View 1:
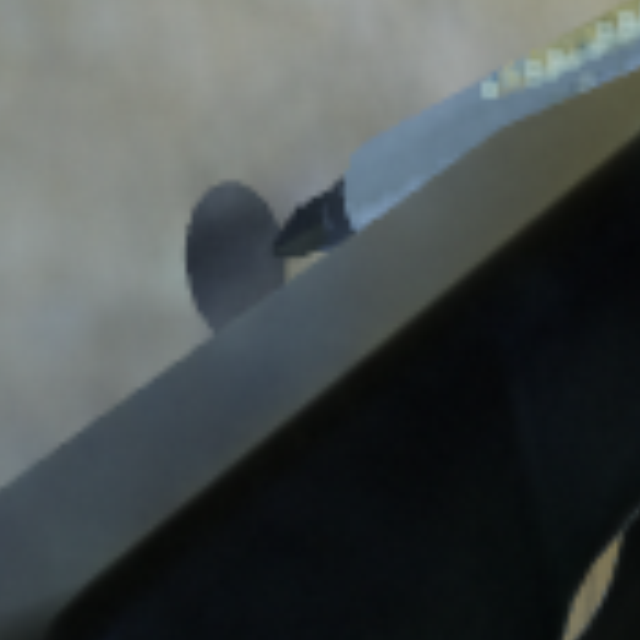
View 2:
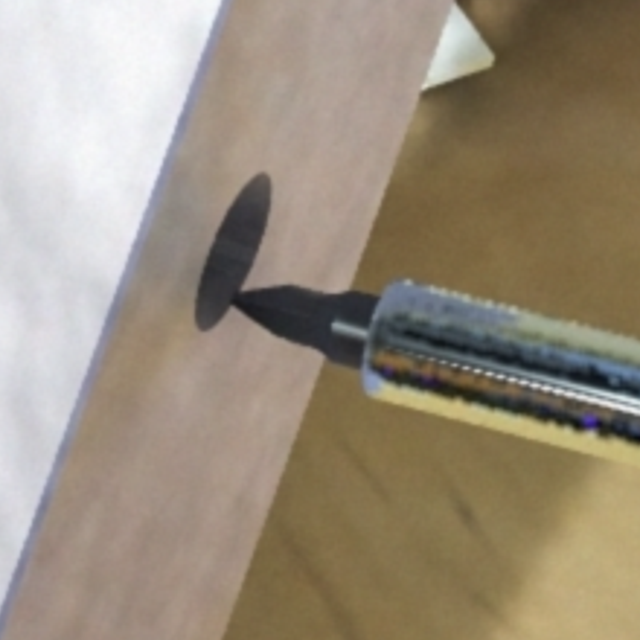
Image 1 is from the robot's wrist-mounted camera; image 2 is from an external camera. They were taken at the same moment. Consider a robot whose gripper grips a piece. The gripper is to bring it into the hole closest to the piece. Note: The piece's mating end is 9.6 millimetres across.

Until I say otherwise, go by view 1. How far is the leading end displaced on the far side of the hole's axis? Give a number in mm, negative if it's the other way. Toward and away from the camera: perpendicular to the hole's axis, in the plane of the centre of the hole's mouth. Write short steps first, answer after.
View 1: leading end at (275, 250), hole at (237, 260)
View 2: leading end at (232, 298), hole at (234, 252)
Let g be the gap along the axis, d the offset away from view 1's camera, and s the offset downward in view 1
s ≈ 0.8 mm
In view 1 it looks 3.1 mm out along the axis: 0.8 g + 0.59 d = 3.1
In view 2 it looks 3.5 mm across the axis (down is positive): 0.98 d + 0.19 s = 3.5
Solving: g = 1.4 mm, d = 3.4 mm
So: +3.4
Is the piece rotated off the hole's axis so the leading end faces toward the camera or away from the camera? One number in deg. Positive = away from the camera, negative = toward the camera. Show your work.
If it were straight, the piece would be seen about 54° from end-on
It's seen about 46° from end-on
Its tail end leans 54 - 46 = 8° toward the camera, so its leading end points away from the camera
So: +8
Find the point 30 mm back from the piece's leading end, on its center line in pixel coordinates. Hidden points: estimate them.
(525, 117)
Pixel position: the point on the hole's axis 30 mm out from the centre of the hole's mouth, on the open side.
(513, 105)
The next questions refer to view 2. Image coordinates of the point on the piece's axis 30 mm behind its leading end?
(592, 390)
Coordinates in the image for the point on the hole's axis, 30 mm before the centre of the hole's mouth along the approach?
(579, 391)
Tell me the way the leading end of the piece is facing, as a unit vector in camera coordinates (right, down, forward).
[-0.94, -0.20, 0.28]
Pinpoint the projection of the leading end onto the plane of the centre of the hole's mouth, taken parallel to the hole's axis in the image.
(217, 292)
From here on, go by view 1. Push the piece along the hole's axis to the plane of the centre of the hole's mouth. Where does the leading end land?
(262, 257)
